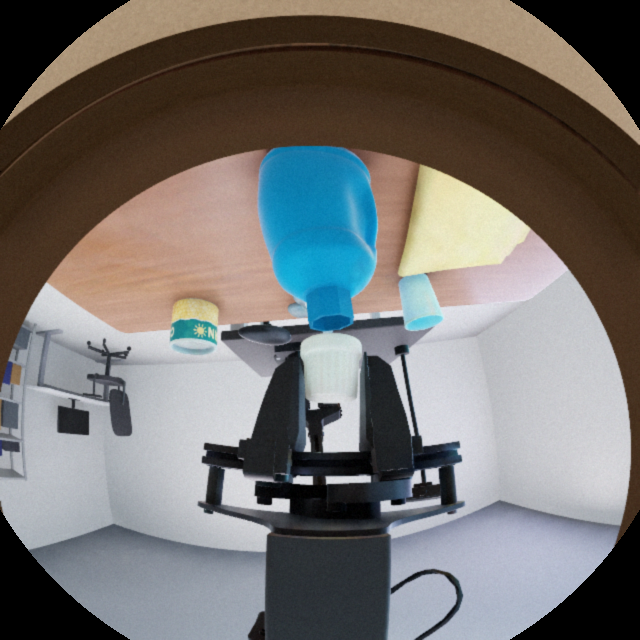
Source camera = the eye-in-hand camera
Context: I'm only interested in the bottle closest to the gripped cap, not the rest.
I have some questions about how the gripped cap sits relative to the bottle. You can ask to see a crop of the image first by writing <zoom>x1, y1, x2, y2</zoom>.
<zoom>250, 290, 400, 440</zoom>
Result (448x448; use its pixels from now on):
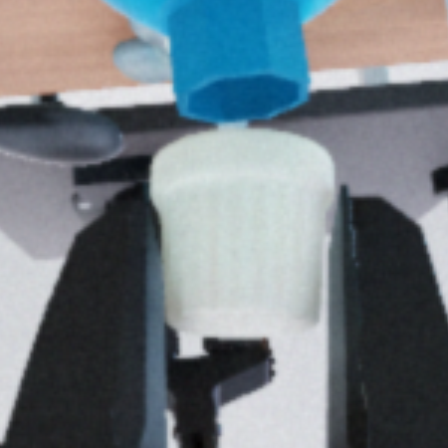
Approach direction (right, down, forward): [-0.10, -0.92, 0.38]
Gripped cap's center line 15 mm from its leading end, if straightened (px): [254, 266]

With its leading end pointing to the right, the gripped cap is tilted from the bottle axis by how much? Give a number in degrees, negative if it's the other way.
6

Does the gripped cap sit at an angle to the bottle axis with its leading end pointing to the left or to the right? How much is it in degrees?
6° right

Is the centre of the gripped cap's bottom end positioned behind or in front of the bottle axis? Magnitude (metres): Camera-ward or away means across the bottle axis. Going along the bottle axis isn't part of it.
0.003 m behind

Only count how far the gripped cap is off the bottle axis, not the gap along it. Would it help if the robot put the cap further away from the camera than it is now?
No
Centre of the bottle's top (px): [243, 99]
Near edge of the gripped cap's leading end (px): [238, 125]

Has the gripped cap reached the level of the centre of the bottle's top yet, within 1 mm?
No
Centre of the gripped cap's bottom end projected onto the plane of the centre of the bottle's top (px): [235, 106]

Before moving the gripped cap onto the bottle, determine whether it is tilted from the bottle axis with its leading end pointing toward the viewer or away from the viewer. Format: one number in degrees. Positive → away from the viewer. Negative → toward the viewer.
6

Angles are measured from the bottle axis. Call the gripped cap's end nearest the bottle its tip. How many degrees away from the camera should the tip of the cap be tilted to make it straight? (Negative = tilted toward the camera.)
-6°
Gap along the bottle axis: 0.009 m

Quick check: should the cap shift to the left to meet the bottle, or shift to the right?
It should shift to the right.

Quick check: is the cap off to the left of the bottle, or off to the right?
It's off to the left.
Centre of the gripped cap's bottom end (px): [242, 163]
